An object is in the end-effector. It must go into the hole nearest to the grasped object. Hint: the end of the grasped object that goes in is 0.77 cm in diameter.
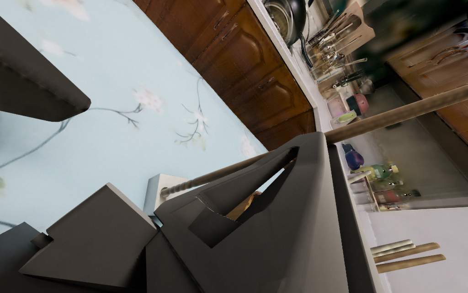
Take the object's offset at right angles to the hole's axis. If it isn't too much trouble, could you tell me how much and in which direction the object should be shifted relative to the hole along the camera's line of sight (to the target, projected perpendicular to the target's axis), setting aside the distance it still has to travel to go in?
3.6 mm away from the camera

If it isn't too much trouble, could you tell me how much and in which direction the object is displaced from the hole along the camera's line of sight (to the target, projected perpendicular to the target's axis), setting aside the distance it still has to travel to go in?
3.6 mm toward the camera
